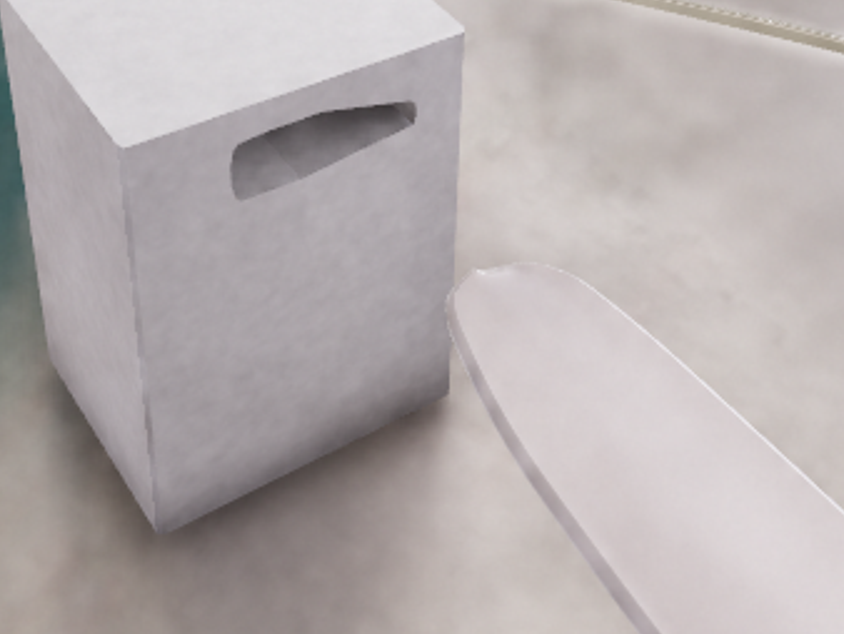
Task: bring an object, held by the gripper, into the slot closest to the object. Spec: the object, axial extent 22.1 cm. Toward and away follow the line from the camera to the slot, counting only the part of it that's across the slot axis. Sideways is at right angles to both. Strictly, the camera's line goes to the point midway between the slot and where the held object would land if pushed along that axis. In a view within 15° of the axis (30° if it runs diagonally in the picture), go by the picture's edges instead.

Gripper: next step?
It's lined up and straight, so slide it straight in.
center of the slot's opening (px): [326, 140]
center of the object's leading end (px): [475, 271]
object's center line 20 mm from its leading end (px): [628, 423]
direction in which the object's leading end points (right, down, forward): [-0.61, -0.43, 0.67]
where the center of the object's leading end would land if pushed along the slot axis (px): [330, 119]
